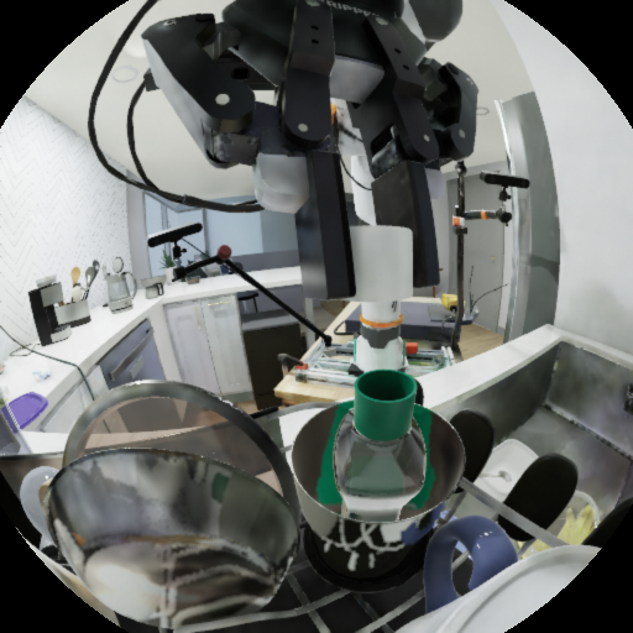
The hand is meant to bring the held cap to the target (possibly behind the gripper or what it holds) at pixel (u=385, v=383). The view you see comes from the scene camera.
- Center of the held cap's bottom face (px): x=371, y=294
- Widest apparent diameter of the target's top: 62 px
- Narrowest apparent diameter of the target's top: 34 px
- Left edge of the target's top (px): x=354, y=382
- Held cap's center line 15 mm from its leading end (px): x=370, y=240
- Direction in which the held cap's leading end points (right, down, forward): [0.04, 0.97, 0.25]
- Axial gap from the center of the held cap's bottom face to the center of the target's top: 28.8 mm
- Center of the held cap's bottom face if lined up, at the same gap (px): x=389, y=294
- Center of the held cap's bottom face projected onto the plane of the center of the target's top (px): x=370, y=383
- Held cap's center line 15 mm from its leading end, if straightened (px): x=369, y=240

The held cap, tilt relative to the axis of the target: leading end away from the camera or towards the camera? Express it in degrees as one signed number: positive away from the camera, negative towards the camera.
-3

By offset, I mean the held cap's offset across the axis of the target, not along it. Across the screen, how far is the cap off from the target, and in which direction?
5.1 mm to the left

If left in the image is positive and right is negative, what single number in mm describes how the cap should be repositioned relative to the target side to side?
-5.1 mm
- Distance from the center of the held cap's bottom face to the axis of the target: 5.1 mm
